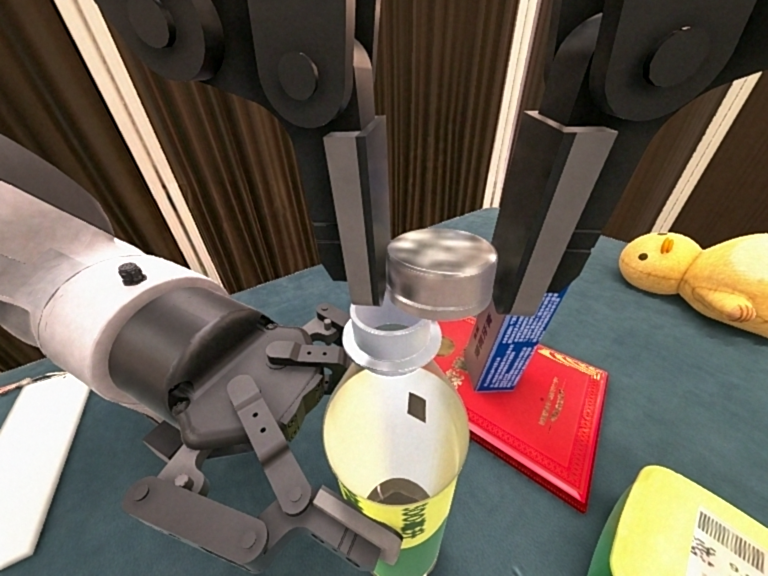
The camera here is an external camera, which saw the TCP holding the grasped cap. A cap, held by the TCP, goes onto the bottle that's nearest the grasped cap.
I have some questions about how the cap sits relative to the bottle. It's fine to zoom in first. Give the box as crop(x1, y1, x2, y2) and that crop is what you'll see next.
crop(240, 170, 550, 480)
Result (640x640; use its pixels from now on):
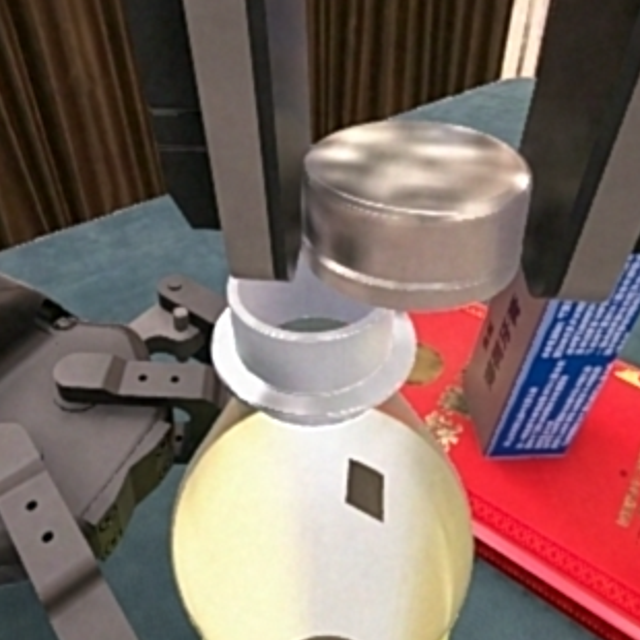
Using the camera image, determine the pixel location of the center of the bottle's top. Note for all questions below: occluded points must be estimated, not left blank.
(311, 280)
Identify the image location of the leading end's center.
(406, 244)
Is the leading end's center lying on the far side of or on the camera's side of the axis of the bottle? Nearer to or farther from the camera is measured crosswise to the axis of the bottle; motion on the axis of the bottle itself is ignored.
Camera's side
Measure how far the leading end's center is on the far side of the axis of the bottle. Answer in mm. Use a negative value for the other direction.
-3
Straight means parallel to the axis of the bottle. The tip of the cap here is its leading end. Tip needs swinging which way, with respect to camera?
Away from the camera.
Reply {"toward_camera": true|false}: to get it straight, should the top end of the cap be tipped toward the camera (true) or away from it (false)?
{"toward_camera": true}
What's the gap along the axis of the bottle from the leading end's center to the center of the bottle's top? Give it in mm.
9 mm
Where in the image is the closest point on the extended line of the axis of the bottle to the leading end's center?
(309, 230)
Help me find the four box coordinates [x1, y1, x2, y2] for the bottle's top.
[226, 233, 396, 339]
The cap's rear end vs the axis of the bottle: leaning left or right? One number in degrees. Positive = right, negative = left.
0
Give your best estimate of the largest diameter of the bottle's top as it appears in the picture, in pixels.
170
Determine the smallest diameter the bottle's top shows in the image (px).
106
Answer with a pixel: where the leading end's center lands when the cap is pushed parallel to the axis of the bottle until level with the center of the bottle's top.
(402, 295)
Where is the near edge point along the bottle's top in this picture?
(302, 340)
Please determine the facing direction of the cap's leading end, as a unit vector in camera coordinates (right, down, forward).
[0.03, 0.84, 0.54]
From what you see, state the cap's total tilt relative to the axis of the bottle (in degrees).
2
